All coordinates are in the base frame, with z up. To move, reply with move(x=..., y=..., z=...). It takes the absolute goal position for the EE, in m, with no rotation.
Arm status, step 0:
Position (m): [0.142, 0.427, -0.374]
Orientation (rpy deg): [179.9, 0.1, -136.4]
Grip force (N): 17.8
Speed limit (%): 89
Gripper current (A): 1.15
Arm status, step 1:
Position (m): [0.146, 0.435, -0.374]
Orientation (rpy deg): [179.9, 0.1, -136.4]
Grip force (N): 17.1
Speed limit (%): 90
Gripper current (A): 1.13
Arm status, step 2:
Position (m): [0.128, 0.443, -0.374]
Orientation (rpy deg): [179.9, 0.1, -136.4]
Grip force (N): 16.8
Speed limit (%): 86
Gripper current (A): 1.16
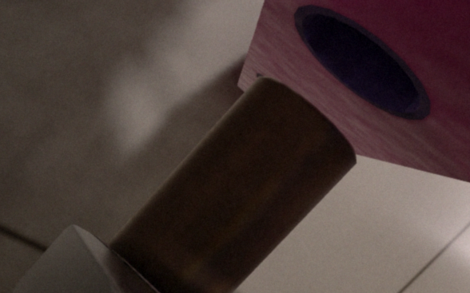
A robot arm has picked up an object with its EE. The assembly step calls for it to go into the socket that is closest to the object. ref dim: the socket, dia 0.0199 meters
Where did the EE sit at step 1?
[0.146, 0.435, -0.374]

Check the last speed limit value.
86%
